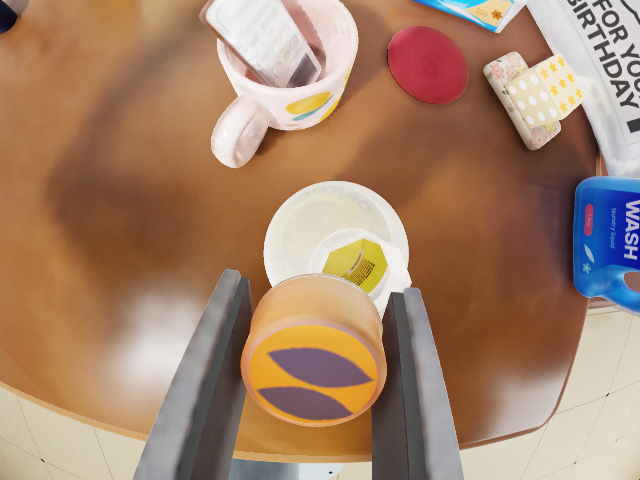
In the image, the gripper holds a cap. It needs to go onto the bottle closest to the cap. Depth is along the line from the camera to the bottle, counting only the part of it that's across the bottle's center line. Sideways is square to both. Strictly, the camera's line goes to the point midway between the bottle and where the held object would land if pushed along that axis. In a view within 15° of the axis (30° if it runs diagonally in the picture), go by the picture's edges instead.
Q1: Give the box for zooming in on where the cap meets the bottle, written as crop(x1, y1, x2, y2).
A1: crop(150, 150, 470, 470)
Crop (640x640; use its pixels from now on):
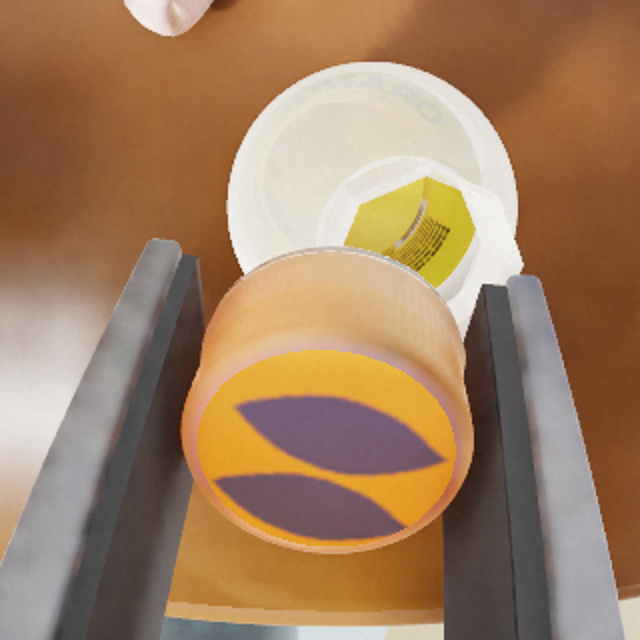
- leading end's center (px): (333, 365)
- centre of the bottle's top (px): (425, 269)
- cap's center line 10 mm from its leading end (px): (329, 408)
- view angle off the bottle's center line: 18 degrees
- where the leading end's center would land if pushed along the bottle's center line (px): (331, 349)
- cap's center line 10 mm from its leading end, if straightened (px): (338, 398)
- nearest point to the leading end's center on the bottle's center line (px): (434, 280)

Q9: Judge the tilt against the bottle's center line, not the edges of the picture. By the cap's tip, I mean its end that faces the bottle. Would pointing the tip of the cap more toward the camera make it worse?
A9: Yes

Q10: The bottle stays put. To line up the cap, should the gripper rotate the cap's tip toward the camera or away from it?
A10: Rotate the tip 5° away from the camera.

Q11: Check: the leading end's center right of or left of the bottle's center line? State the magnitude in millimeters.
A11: 16.3 mm left

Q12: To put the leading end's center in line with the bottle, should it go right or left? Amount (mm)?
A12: 16.3 mm right

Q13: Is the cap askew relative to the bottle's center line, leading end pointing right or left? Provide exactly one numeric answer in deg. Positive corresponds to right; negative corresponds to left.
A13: 8

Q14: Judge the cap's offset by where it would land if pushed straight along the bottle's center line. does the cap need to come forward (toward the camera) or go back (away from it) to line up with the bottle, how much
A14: forward, 5.7 mm

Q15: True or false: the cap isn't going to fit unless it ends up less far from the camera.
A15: True
